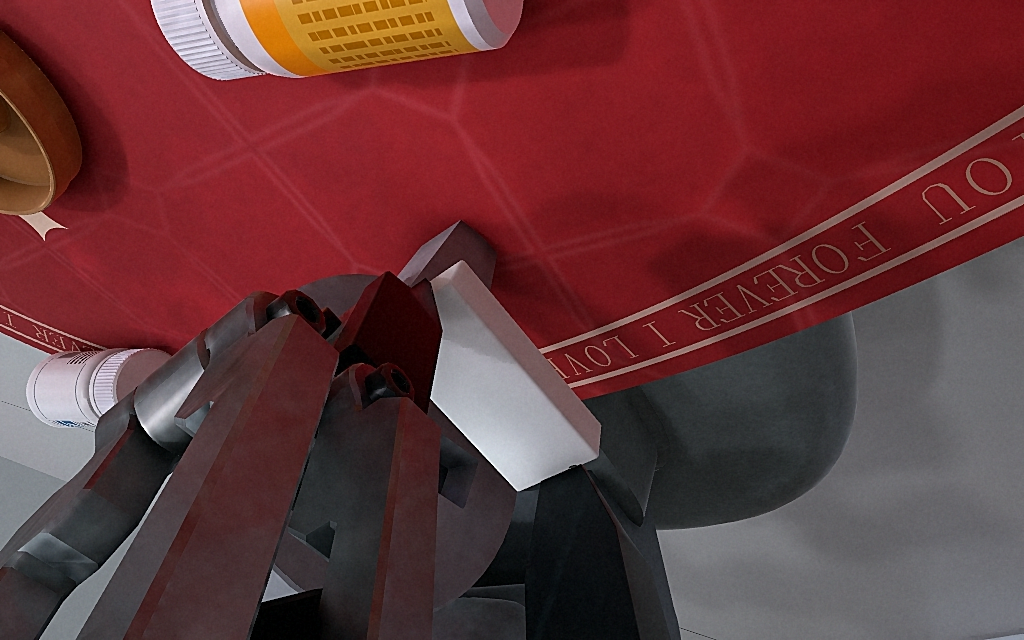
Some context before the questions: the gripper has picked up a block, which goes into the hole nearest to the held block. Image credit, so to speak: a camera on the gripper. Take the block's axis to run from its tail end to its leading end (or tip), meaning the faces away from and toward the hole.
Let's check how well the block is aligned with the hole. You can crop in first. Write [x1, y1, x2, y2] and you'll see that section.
[210, 240, 610, 640]
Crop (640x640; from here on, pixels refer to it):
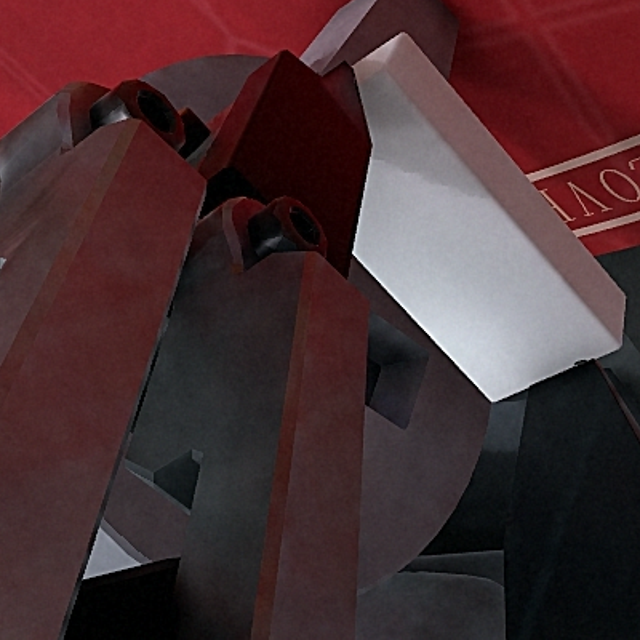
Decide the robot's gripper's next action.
Swing the block's tail end 6 degrees down in the image and 13 degrees towards the camera, pivoting on its leading end. Roll it 11 degrees counterclockwise, as seen from its tail end. Shift the block 1.8 mm down in the image and 3.6 mm away from the camera. Then push it straight in.
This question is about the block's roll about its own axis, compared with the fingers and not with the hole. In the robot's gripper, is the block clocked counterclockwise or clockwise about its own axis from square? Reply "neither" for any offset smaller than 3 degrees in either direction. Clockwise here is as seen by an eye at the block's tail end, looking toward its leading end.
neither
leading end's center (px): (390, 261)
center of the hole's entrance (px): (299, 308)
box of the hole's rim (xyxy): [138, 175, 431, 431]
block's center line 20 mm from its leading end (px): (502, 200)
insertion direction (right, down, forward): [-0.69, 0.33, 0.65]
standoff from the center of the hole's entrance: 27.9 mm
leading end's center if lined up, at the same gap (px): (412, 266)
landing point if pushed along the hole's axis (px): (277, 305)
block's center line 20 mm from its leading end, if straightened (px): (489, 222)
